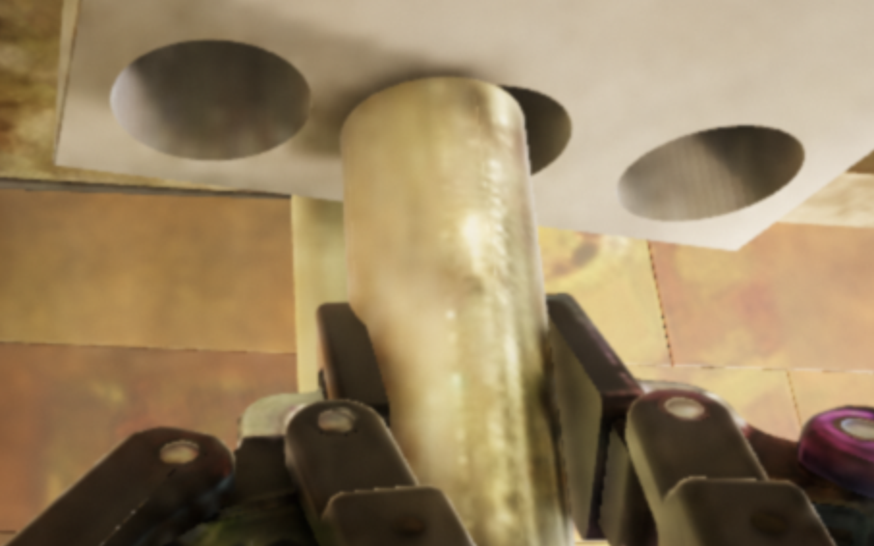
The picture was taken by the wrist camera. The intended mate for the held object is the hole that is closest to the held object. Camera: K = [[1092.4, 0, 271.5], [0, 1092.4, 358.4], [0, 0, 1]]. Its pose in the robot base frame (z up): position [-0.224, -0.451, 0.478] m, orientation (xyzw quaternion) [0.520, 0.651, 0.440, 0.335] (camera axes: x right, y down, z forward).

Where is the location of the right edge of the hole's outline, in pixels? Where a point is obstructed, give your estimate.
(572, 130)
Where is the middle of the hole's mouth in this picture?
(475, 143)
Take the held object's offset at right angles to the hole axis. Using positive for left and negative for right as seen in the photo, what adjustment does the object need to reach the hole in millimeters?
-7 mm
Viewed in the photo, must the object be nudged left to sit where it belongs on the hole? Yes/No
No
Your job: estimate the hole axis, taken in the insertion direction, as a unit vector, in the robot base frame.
[0.00, 0.00, -1.00]
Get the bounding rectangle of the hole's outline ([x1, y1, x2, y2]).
[381, 85, 571, 192]
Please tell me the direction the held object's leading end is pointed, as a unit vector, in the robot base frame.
[-0.02, 0.00, -1.00]
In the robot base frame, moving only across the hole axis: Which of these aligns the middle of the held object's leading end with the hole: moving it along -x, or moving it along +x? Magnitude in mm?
+x, 3 mm
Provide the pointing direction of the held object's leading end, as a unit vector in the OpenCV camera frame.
[-0.02, -0.93, 0.37]
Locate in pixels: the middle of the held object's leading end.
(430, 129)
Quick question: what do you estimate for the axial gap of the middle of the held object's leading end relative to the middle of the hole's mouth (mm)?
1 mm
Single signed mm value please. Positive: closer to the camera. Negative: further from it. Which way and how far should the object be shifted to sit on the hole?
-7
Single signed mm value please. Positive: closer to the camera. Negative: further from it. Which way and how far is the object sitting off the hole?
7
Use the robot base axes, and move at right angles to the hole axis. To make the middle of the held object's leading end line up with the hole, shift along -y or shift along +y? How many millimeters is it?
+y, 9 mm
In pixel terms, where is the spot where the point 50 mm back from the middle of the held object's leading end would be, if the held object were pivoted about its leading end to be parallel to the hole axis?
(457, 416)
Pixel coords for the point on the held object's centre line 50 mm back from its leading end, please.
(456, 418)
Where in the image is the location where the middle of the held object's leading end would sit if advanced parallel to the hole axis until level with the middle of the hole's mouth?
(430, 124)
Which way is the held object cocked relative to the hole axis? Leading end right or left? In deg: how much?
0 degrees
